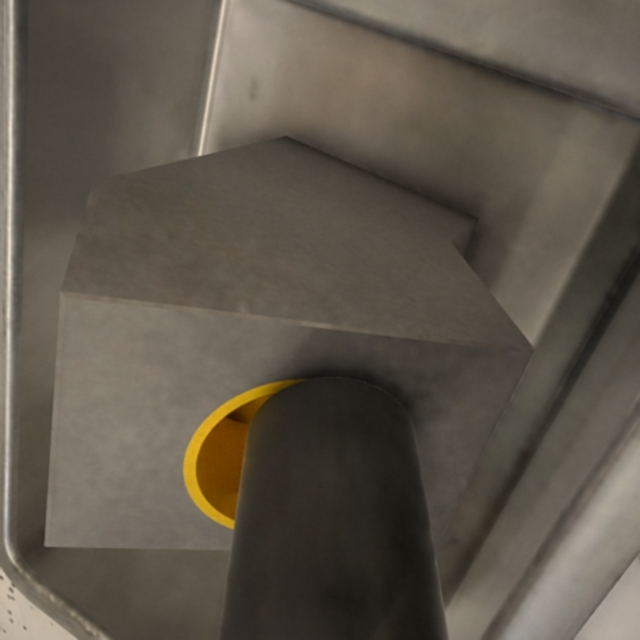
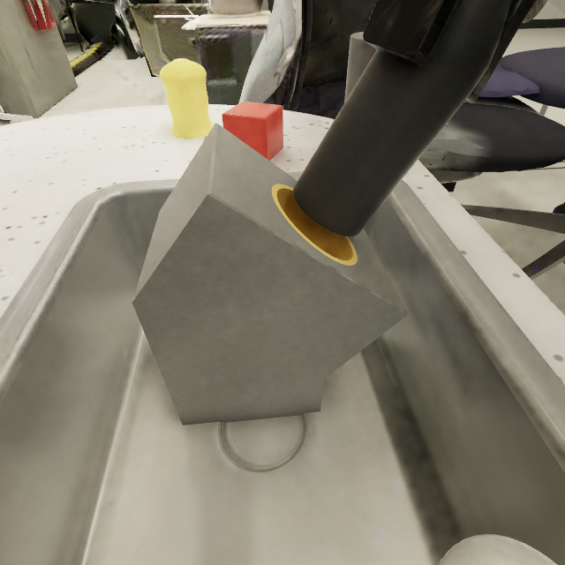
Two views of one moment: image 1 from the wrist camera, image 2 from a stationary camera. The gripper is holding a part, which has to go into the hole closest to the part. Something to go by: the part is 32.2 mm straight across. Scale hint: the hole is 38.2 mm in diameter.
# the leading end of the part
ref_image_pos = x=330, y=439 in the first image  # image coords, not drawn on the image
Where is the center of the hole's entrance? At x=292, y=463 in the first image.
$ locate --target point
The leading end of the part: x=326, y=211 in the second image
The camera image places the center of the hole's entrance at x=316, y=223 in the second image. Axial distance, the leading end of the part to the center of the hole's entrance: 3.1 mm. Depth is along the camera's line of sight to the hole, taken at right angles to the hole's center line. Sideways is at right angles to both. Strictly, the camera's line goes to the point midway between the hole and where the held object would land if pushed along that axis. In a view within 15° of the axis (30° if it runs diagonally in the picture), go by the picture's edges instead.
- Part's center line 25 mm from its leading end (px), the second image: x=363, y=157
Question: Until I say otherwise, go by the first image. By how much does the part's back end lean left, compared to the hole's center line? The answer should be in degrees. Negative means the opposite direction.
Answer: +11
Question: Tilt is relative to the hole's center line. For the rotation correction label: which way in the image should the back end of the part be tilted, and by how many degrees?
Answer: Right, 11°
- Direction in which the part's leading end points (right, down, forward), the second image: [-0.47, 0.67, 0.58]
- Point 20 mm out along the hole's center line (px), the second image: x=353, y=183
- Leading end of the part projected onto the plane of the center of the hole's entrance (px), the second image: x=320, y=216
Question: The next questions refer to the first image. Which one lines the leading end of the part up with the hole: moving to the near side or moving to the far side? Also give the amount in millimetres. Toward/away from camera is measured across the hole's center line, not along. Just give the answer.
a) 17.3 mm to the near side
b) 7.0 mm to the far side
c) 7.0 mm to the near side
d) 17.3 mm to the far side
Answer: b
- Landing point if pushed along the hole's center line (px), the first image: x=327, y=429
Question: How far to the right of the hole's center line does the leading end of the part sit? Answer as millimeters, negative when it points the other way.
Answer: +8.5
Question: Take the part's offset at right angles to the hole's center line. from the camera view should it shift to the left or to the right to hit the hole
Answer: to the left
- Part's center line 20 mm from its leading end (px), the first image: x=331, y=524
